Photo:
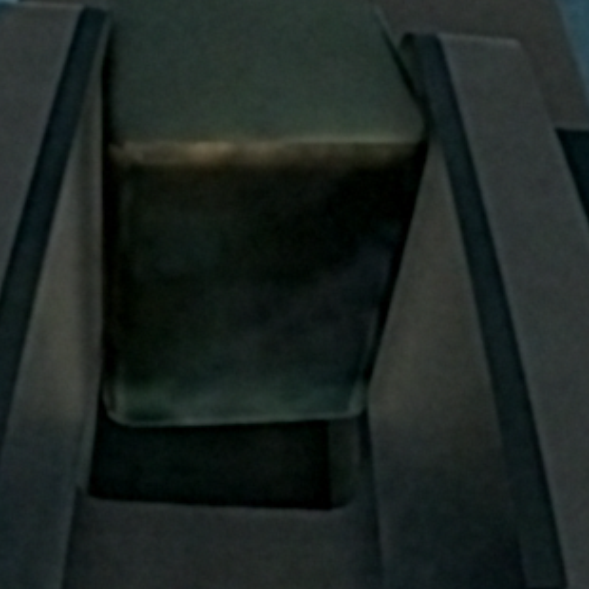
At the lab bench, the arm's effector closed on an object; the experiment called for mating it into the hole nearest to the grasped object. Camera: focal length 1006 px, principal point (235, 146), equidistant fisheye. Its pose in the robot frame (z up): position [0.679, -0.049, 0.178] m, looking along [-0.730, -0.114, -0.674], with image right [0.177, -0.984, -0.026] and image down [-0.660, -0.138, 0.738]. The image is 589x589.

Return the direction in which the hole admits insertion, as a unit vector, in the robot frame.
[-0.99, -0.10, 0.00]

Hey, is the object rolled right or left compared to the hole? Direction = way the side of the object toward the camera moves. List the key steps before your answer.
Across its leading end, its midline runs from (100, 330) to (349, 323)
Matched to the hole, that would run from (101, 319) to (351, 334)
So it's rolled about 7° right
Answer: right

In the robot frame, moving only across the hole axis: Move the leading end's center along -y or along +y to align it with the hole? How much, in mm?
0.0 mm

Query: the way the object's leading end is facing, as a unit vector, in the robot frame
[-0.98, -0.10, 0.19]

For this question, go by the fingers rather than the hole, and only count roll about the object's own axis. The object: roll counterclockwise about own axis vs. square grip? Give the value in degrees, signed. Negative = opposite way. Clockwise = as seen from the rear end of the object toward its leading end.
8

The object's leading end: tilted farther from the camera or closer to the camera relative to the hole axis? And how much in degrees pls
closer, 11°

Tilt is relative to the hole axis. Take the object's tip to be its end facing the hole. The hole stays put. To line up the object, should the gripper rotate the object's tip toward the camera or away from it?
Rotate the tip 11° away from the camera.

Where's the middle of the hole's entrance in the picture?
(220, 380)

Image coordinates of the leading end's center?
(227, 328)

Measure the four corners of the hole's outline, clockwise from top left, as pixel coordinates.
(97, 261), (349, 276), (361, 511), (70, 497)

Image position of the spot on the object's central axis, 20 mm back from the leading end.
(253, 95)

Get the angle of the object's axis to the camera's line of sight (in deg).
43°

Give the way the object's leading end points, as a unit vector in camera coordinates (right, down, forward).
[-0.08, 0.80, 0.59]

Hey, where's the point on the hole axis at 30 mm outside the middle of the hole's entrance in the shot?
(255, 111)

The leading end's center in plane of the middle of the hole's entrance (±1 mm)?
no

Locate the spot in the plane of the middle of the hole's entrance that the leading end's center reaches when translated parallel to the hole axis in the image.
(220, 379)

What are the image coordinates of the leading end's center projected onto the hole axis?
(227, 329)

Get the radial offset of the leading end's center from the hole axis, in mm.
0.1 mm
